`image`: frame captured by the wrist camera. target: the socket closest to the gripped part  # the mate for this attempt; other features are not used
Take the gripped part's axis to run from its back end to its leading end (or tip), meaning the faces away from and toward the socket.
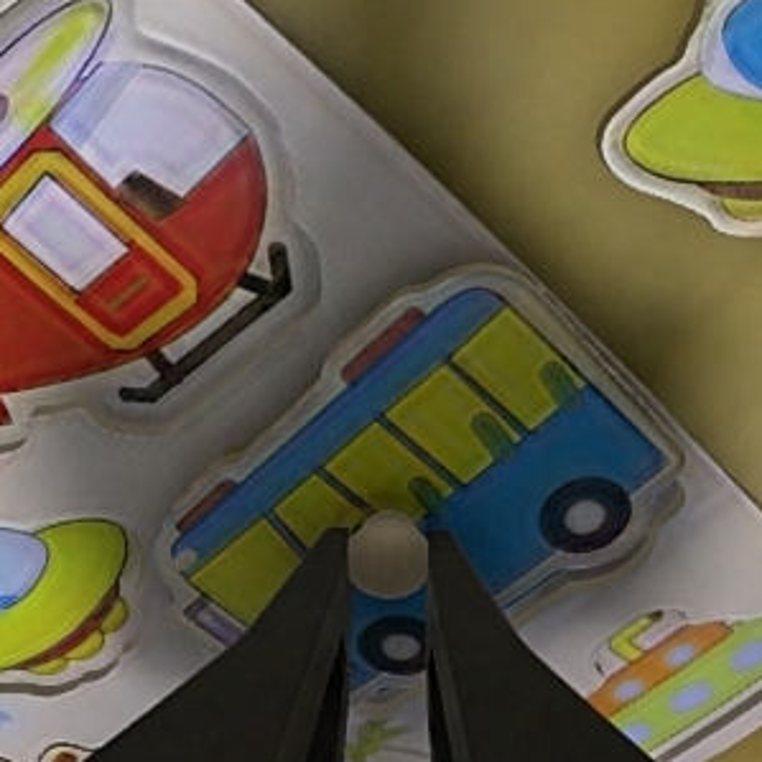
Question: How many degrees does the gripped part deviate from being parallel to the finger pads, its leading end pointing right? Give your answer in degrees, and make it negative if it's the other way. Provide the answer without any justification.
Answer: +1

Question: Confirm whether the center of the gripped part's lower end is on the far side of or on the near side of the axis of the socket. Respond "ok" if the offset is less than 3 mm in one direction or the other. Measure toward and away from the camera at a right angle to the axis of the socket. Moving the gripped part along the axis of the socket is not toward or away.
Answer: Near side

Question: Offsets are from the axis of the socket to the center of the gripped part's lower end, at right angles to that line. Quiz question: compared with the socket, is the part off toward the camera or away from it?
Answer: Toward it

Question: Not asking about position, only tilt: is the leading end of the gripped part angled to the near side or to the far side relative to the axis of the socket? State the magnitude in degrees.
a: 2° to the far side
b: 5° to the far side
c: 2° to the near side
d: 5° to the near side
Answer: b

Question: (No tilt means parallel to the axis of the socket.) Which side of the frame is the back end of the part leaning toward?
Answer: Left
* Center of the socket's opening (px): (430, 577)
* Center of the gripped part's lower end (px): (393, 526)
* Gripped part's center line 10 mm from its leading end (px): (391, 568)
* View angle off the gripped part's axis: 35°
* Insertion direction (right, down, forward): [-0.10, -0.39, 0.91]
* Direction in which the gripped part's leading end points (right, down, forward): [-0.01, -0.33, 0.94]
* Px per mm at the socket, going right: 6.1
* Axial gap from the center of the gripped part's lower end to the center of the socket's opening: 0.42 cm
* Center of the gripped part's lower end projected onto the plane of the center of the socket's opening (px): (391, 509)
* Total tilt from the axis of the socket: 7°
